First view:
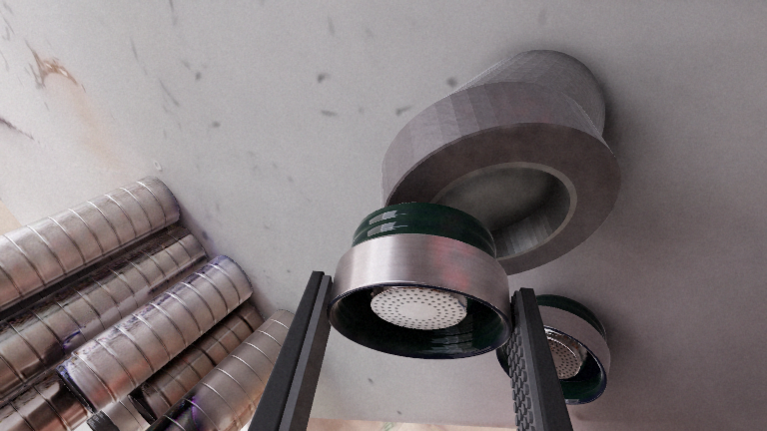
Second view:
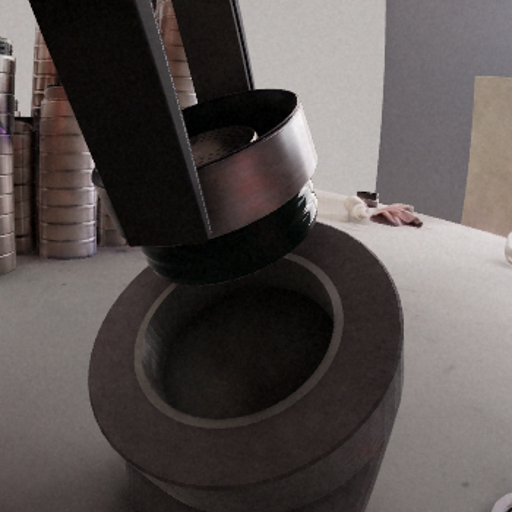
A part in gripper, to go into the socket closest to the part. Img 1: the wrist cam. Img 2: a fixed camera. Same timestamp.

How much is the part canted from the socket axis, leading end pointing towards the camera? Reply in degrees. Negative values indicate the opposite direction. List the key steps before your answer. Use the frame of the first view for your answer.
Leading end at (422, 245)
30 mm back along its center line: (417, 310)
If it were straight, that would be at (431, 309)
The difference has a component of 0.4 px away from the camera
At about 1.27 px/mm, that's 0.4 / 1.27 = 0.3 mm
Its tail end leans asin(0.3 / 30) = 1° that way, so its leading end points towards the camera
So: +1

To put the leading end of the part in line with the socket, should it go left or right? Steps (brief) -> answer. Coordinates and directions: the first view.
Leading end at (422, 245), socket at (497, 219)
Gap along the axis ≈ 9.7 mm
Pushed straight in, it lands at (420, 228)
Its miss has a component of 77.2 px left
Scale that way ≈ 2.29 px/mm
Offset = 77.2 / 2.29 = 33.7 mm
So: right

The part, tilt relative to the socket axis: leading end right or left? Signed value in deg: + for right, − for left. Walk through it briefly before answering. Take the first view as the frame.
Leading end at (422, 245)
30 mm back along its center line: (417, 310)
If it were straight, that would be at (431, 309)
The difference has a component of 13.6 px left
At about 2.6 px/mm, that's 13.6 / 2.6 = 5.2 mm
Its tail end leans asin(5.2 / 30) = 10° that way, so its leading end points right
So: +10
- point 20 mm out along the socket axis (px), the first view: (508, 256)
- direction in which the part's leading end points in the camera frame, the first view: [0.12, -0.79, 0.61]
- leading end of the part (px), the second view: (231, 229)
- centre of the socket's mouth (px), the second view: (233, 327)
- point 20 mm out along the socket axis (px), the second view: (211, 284)
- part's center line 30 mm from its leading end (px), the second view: (200, 150)
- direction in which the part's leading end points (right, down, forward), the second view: [0.37, 0.76, 0.54]
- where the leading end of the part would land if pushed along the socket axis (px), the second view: (240, 249)
